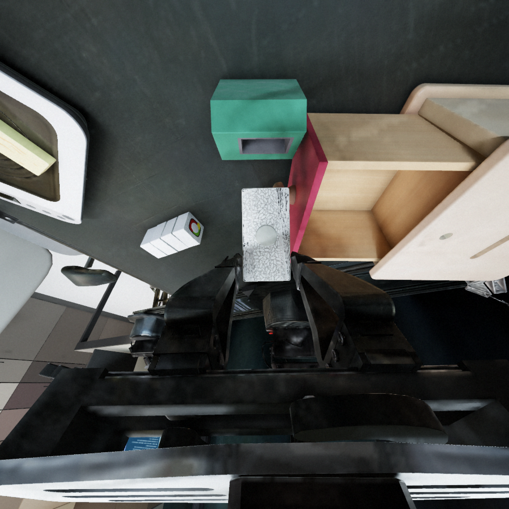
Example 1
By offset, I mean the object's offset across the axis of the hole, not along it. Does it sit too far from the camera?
No.
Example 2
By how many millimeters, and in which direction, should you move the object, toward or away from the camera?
2 mm away from the camera
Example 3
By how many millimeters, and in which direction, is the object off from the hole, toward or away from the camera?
2 mm toward the camera
